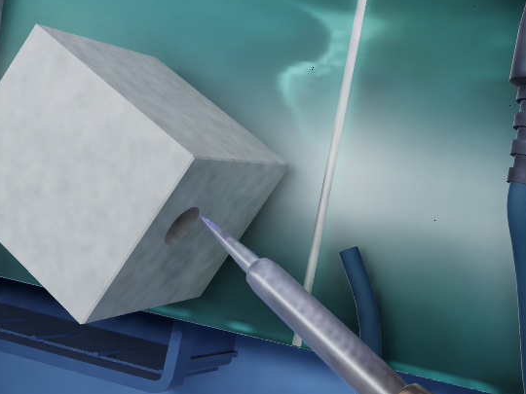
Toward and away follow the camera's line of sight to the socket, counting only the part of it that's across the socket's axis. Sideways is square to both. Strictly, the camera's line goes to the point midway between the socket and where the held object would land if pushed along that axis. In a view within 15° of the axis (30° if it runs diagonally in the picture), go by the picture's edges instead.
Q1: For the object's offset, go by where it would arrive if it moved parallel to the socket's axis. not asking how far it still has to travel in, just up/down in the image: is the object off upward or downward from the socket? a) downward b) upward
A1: b
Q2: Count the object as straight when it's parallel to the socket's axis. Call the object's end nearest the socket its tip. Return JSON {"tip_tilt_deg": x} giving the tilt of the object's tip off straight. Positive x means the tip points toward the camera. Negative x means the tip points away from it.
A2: {"tip_tilt_deg": -12.3}
